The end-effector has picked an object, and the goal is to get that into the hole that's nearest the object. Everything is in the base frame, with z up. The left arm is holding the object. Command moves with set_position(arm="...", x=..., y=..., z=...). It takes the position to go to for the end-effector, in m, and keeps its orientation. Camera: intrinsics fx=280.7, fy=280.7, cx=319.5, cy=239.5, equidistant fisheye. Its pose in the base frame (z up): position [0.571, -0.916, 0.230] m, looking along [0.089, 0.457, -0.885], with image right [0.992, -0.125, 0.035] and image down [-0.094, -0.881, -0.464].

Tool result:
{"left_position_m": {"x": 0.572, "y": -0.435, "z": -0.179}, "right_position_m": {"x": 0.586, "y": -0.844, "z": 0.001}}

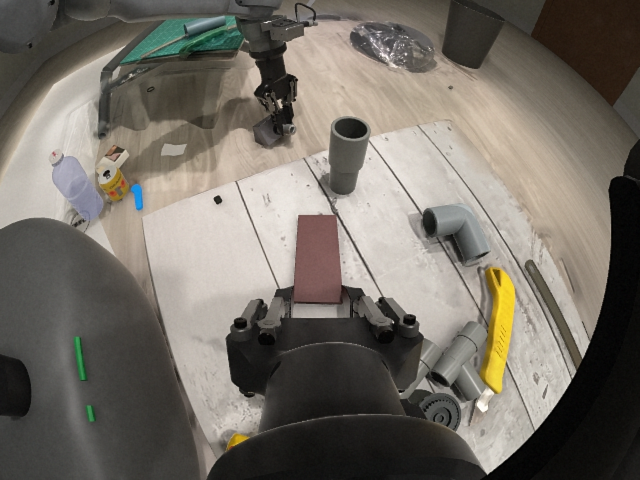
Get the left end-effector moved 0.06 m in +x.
set_position(arm="left", x=0.632, y=-0.435, z=-0.179)
